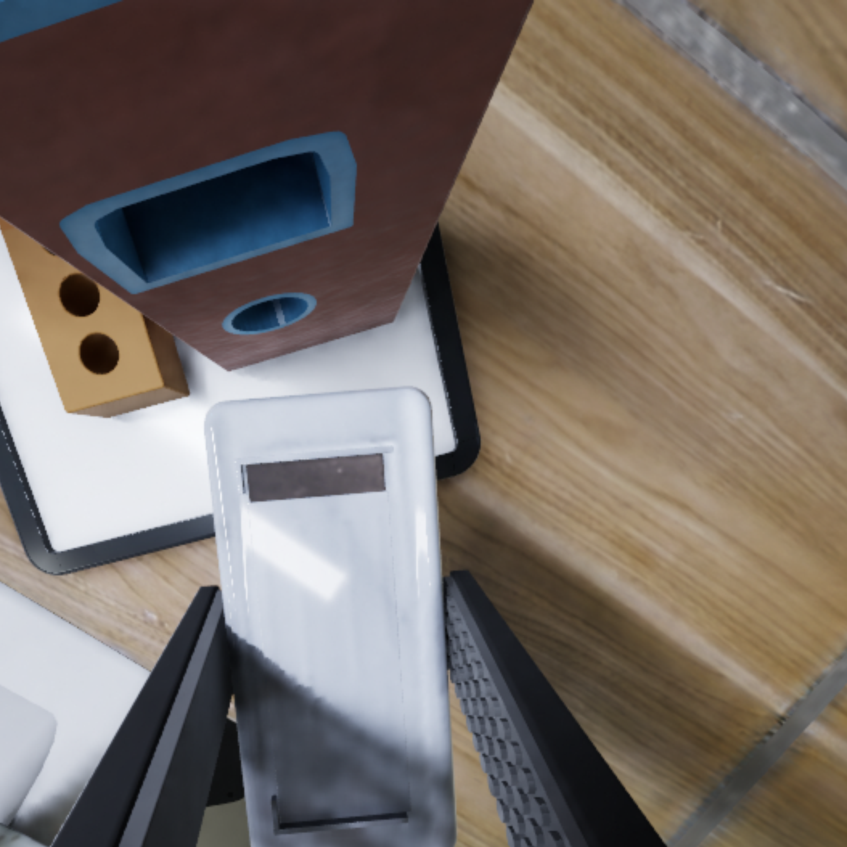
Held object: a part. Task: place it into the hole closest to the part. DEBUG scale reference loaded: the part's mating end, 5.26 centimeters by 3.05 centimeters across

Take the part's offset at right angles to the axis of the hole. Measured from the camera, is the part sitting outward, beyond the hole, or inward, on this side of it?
Inward

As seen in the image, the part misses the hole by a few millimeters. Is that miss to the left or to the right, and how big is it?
To the right, 10.0 mm

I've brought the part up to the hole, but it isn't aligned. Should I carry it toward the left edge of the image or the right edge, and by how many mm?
The left edge, 10.0 mm

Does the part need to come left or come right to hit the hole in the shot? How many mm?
Left, 10.0 mm

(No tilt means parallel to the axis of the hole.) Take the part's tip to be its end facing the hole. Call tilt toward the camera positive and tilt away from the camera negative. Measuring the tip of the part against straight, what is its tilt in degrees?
-3°

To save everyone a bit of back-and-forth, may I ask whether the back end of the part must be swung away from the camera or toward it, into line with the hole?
Away

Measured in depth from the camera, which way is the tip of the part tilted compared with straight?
Away from the camera

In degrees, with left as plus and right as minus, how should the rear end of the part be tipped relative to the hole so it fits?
-11°
